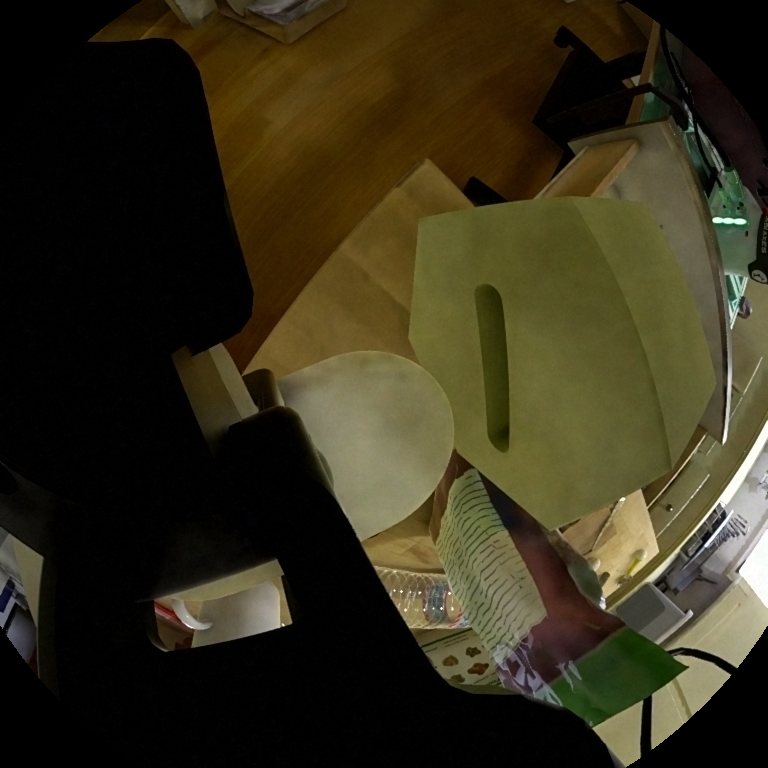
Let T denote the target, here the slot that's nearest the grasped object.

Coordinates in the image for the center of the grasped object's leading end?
(449, 412)

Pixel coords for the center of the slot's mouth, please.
(495, 378)

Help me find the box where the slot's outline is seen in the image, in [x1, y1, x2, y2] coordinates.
[475, 283, 509, 452]

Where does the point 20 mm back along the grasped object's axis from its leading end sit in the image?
(383, 446)

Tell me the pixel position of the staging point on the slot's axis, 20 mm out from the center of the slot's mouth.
(435, 408)

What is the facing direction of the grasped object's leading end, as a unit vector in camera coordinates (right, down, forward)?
[0.88, -0.39, 0.29]

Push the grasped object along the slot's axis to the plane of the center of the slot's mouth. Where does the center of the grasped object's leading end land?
(491, 390)

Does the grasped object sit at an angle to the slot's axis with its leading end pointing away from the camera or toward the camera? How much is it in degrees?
1 degree away

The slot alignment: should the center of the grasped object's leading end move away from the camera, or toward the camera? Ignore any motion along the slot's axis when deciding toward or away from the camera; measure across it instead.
toward

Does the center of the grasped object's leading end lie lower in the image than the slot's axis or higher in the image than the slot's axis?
lower

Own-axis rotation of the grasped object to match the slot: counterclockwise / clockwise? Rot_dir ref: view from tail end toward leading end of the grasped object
clockwise
